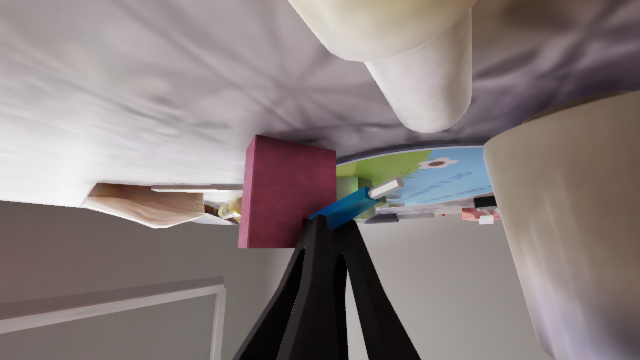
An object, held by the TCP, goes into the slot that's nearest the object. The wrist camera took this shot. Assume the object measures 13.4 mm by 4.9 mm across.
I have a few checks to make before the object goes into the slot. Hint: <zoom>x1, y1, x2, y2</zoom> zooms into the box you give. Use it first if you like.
<zoom>270, 170, 370, 270</zoom>
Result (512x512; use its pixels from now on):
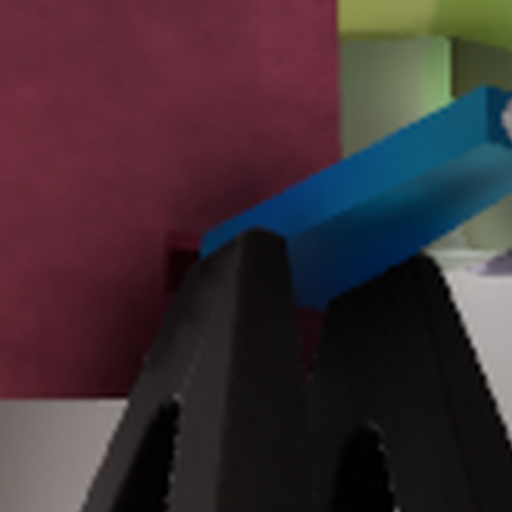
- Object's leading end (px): (259,275)
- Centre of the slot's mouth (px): (232,265)
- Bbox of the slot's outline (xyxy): [164, 231, 295, 297]
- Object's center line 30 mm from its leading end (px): (447,171)
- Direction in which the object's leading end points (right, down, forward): [-0.50, 0.42, 0.76]
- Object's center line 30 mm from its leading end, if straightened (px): (440,249)
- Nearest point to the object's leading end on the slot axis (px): (236,264)
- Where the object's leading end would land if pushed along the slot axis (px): (255,275)
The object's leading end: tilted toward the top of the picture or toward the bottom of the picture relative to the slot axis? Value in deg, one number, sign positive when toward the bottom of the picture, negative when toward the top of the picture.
11.6
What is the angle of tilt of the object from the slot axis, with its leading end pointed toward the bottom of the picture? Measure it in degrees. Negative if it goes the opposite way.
11.6
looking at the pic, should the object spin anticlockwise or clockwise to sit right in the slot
anticlockwise
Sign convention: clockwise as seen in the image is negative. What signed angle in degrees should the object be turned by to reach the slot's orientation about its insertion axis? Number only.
12.0
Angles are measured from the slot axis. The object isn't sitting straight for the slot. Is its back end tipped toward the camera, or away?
Away
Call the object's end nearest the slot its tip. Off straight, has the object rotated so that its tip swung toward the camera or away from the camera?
Toward the camera
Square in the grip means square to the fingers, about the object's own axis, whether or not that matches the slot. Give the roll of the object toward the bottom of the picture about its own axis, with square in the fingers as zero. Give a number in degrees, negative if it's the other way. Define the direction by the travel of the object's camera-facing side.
0.5
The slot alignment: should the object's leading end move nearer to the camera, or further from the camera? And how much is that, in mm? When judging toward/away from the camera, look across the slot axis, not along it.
Nearer, 2.4 mm
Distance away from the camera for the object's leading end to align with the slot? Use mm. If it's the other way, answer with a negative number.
-2.4
